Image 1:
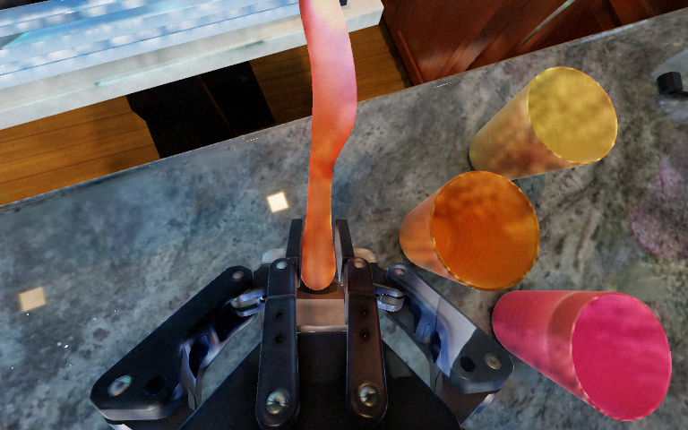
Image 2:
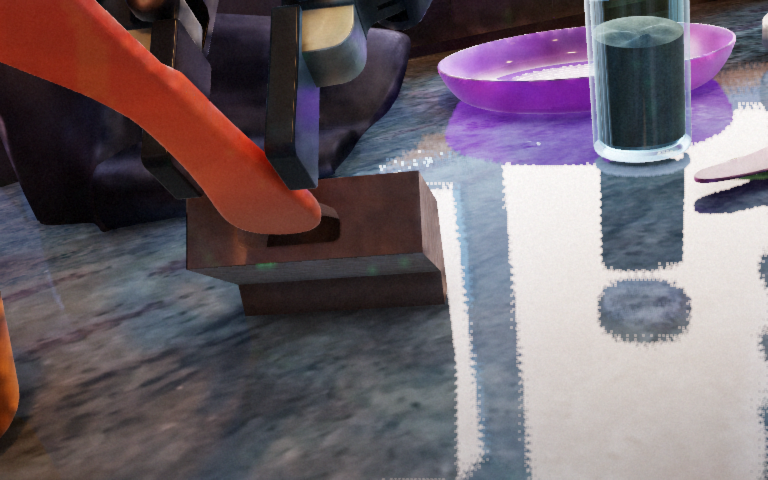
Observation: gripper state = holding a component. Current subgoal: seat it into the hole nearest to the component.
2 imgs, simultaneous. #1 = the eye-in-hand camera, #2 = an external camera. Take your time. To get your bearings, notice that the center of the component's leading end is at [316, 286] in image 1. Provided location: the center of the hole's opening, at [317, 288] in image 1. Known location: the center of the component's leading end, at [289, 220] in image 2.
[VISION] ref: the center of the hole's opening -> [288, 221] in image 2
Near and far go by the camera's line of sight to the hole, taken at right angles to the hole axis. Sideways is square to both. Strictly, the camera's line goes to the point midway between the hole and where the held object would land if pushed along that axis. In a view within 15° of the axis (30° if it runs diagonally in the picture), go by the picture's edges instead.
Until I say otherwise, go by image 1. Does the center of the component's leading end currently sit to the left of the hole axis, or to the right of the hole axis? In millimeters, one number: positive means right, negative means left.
-1
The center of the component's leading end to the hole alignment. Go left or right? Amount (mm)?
Right, 1 mm
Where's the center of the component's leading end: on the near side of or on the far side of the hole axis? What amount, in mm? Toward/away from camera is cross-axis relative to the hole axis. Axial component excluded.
0 mm
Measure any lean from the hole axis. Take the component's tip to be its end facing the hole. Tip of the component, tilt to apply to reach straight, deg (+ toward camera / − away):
5°
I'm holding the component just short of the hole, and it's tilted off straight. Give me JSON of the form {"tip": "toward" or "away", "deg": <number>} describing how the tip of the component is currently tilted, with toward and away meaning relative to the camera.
{"tip": "away", "deg": 5}
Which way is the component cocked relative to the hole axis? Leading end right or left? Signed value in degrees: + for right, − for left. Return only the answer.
1
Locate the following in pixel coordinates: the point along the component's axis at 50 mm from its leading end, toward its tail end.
[320, 226]
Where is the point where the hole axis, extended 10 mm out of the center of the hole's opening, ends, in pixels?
[318, 276]
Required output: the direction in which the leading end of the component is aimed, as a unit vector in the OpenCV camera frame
[-0.09, 0.88, 0.46]
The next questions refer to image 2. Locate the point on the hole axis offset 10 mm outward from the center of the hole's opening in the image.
[276, 214]
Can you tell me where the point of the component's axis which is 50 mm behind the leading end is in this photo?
[222, 160]
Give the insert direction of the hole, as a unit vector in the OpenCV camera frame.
[0.19, 0.16, 0.97]
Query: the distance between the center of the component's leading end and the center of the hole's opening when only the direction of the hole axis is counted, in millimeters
1 mm
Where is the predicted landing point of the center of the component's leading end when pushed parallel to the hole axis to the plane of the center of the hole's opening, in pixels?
[290, 221]
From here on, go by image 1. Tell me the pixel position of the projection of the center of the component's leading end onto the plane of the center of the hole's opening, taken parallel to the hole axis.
[316, 288]
